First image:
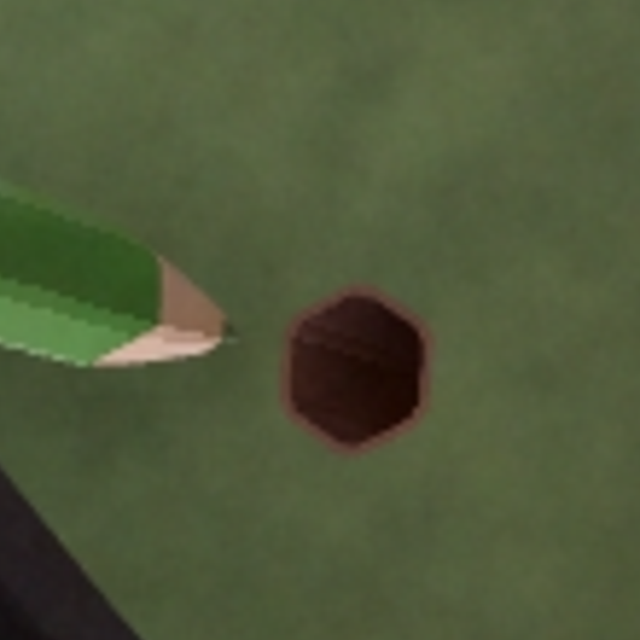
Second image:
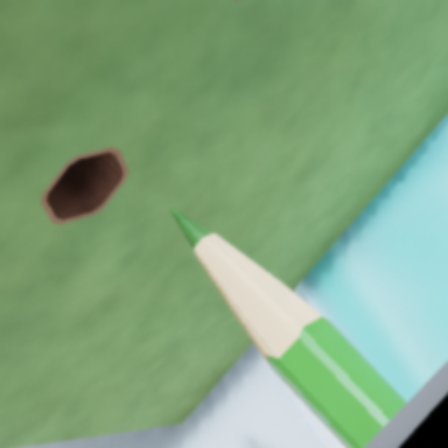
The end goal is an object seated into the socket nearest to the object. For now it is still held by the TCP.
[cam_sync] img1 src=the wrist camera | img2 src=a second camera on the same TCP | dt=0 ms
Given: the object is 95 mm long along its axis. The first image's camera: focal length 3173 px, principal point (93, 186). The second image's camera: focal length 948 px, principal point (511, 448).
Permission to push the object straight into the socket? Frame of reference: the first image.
Not yet. Shift the object 5.1 mm toward the camera. Then push it straight in.
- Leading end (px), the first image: (235, 337)
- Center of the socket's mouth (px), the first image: (355, 369)
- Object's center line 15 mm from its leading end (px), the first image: (131, 303)
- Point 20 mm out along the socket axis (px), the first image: (225, 327)
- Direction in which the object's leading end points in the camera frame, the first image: [0.42, 0.16, 0.89]
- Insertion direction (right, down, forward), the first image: [0.43, 0.16, 0.89]
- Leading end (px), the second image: (171, 208)
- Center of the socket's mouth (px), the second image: (86, 186)
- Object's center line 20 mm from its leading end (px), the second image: (300, 344)
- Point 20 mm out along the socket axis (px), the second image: (217, 323)
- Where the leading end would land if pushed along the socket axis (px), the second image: (127, 163)
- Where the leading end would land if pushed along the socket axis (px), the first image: (279, 351)
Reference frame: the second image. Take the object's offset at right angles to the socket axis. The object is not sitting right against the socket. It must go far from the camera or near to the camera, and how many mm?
Near to the camera, by 1.8 mm.
